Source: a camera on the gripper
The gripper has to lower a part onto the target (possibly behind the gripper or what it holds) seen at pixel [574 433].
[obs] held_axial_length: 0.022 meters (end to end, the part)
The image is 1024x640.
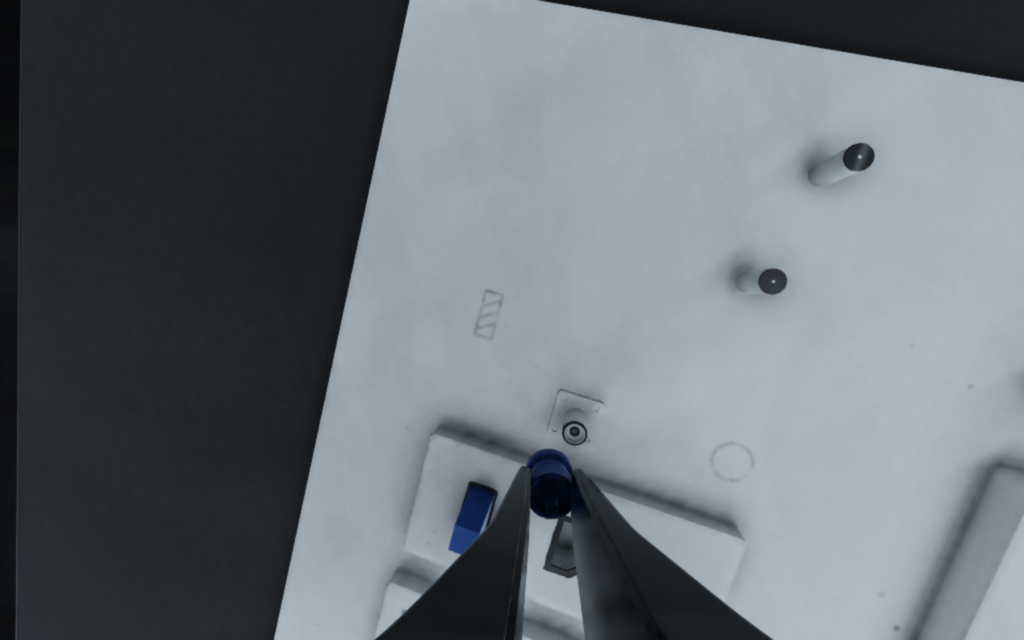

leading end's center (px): [548, 470]
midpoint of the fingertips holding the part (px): [547, 477]
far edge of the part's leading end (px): [546, 492]
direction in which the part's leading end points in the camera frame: [0.05, -0.11, 0.99]
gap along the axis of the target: 14.4 mm
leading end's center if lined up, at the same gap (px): [573, 451]
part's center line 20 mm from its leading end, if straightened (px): [542, 506]
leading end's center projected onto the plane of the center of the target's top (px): [552, 451]
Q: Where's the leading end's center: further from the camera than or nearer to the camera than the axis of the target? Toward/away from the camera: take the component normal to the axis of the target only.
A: further
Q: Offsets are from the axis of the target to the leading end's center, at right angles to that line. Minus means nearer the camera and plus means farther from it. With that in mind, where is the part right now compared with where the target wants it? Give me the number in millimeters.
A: +7.2 mm
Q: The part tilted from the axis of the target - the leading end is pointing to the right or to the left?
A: left
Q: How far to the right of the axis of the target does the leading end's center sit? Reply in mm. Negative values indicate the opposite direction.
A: -6.7
